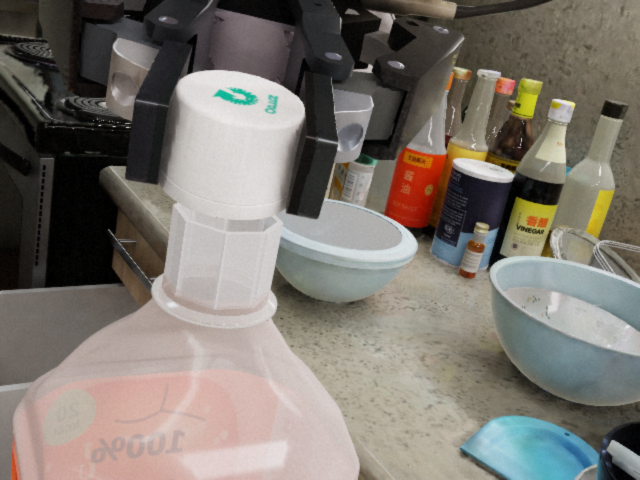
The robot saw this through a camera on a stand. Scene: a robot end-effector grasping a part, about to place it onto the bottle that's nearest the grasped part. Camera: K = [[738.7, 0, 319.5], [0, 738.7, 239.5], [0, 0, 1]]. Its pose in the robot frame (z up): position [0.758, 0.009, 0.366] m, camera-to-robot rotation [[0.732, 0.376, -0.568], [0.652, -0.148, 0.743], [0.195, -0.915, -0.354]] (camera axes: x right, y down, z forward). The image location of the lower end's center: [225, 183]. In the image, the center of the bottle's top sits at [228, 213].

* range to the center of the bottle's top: 18.6 cm
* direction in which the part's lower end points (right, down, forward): [-0.23, 0.82, 0.53]
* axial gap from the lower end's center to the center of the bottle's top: 8 mm
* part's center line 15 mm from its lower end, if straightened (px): [235, 123]
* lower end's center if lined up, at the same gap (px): [233, 182]
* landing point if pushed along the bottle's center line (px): [220, 215]

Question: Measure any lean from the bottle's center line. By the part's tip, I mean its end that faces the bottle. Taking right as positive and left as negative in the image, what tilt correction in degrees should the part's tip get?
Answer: 2°

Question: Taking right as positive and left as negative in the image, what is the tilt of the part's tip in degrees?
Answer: -2°

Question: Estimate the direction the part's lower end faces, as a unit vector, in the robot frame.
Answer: [-0.16, 0.12, -0.98]

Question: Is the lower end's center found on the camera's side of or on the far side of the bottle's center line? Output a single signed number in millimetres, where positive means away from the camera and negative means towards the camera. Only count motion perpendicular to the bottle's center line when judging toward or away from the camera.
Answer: -2

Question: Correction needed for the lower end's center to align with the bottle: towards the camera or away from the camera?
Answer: away

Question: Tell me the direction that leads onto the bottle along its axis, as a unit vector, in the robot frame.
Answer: [0.00, 0.00, -1.00]

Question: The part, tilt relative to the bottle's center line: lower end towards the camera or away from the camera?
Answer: away

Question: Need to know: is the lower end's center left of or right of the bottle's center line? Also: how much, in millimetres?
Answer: 2 mm left

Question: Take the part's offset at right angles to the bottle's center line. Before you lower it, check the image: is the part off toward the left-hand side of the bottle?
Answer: Yes

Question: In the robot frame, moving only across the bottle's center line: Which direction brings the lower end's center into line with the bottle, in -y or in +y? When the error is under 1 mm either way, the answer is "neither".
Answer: +y
